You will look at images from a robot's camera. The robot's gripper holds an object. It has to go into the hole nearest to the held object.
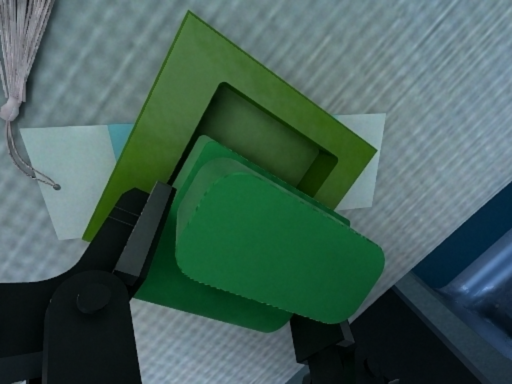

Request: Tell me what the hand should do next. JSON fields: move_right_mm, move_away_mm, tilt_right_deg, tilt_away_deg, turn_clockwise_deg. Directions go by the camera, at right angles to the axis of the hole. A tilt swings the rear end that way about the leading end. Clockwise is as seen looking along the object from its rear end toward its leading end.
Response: {"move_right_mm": 14.0, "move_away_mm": -16.6, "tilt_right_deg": -8, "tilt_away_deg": 2, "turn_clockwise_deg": -1}
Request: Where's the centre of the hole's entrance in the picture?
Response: (248, 184)
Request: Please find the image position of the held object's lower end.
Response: (229, 227)
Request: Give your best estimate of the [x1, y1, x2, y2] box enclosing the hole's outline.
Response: [151, 78, 340, 261]
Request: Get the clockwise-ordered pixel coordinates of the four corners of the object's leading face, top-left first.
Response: (201, 132), (313, 198), (250, 299), (130, 261)
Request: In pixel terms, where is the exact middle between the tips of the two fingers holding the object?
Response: (238, 239)
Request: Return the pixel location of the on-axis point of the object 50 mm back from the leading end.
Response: (261, 299)
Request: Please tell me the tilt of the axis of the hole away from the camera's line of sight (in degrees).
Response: 20 deg
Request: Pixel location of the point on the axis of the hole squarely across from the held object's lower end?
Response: (250, 188)
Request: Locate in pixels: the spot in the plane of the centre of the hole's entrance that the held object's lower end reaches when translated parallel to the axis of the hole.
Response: (228, 221)
